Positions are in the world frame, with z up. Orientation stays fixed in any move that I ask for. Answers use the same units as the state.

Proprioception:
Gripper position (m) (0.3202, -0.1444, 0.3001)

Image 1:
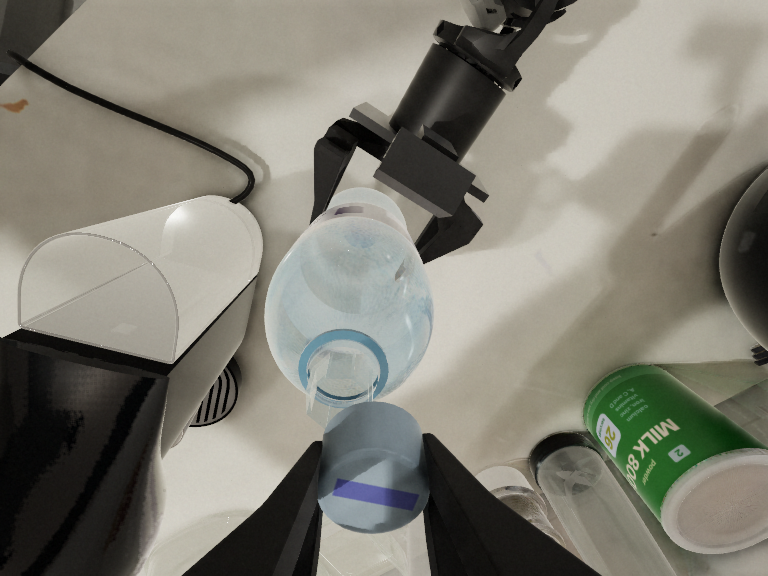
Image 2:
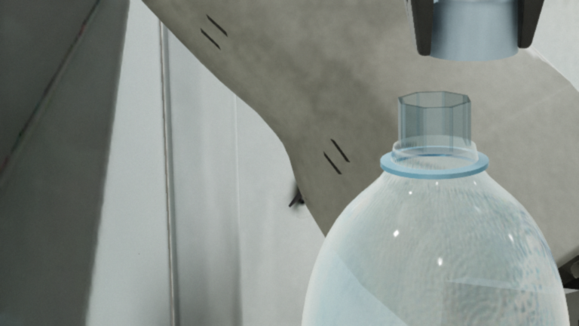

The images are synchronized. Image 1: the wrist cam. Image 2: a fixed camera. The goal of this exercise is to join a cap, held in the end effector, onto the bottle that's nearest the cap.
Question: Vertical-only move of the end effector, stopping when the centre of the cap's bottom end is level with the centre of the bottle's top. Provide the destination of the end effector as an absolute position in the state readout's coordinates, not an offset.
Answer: (0.3202, -0.1444, 0.2849)
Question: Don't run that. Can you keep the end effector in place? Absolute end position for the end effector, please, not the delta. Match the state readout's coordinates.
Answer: (0.3202, -0.1444, 0.3001)
